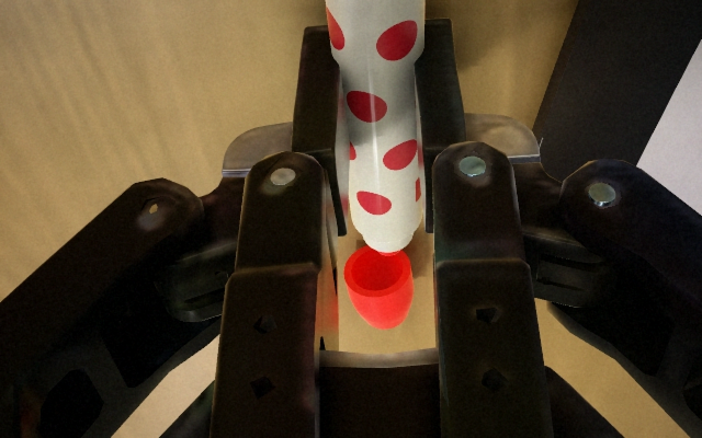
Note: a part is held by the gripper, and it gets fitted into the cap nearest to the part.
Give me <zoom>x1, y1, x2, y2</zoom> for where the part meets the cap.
<zoom>250, 70, 490, 310</zoom>
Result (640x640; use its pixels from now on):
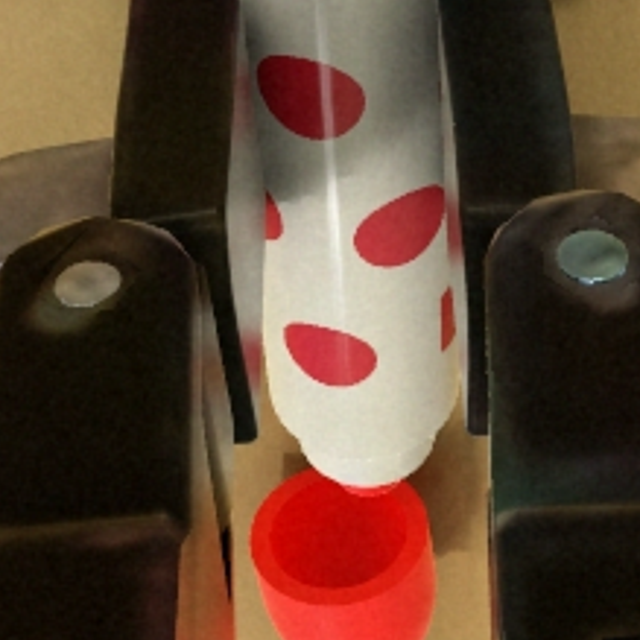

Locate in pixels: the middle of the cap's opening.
(338, 532)

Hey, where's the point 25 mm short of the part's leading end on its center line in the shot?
(360, 315)

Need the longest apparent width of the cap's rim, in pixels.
139 px

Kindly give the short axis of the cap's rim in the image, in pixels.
109 px

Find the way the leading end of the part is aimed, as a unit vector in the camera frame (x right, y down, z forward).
[0.07, 0.56, 0.82]

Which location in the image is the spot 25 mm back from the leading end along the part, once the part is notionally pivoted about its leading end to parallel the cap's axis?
(334, 291)

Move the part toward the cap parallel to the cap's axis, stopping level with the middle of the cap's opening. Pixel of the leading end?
(377, 515)

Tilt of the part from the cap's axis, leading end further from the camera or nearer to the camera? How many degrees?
further, 7°

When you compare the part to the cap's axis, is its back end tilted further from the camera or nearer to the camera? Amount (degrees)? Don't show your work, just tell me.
nearer, 7°

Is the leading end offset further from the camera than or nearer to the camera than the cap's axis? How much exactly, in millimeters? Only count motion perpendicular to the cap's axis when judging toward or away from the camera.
further, 1.0 mm

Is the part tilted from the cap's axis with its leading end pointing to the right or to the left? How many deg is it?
left, 4°
